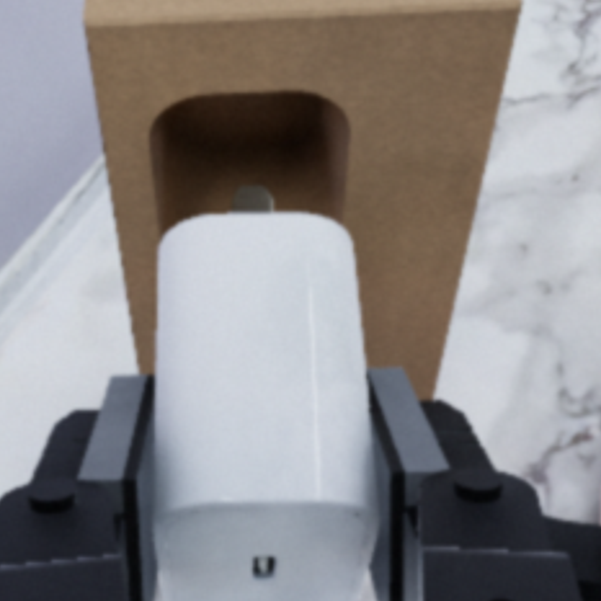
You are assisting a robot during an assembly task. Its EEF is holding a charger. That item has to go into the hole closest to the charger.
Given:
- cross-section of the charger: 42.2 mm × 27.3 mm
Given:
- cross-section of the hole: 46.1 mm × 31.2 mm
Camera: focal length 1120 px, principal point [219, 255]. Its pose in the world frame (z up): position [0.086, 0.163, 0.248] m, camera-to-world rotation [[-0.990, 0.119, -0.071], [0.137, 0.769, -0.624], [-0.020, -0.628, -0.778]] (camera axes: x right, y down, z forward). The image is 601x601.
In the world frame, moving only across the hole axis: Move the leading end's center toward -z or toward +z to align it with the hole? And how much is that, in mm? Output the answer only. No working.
3.1 mm -z
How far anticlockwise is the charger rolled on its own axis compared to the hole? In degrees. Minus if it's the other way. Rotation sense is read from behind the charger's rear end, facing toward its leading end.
-1
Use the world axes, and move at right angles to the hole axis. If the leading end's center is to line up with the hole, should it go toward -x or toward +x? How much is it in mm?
0.2 mm -x
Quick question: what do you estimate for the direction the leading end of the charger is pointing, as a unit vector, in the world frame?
[-0.13, -0.99, 0.06]
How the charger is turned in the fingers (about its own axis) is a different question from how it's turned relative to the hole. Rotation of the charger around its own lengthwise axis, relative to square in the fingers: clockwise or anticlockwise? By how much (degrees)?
1° clockwise
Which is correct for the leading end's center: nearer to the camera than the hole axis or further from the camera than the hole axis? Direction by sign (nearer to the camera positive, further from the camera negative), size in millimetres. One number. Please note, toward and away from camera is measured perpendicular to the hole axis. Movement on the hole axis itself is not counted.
3.1
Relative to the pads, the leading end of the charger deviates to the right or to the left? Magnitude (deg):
0°
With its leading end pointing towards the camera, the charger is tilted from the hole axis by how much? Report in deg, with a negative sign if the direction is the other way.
3
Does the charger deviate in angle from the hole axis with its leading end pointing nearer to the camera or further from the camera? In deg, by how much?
3° nearer
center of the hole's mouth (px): [250, 196]
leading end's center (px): [250, 212]
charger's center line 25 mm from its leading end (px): [255, 349]
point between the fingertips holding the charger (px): [258, 454]
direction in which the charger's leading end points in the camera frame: [-0.01, -0.81, 0.58]
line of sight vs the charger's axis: 52°
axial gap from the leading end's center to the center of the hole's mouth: 6.2 mm
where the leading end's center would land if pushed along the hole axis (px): [249, 183]
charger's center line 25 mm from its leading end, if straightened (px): [259, 343]
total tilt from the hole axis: 4°
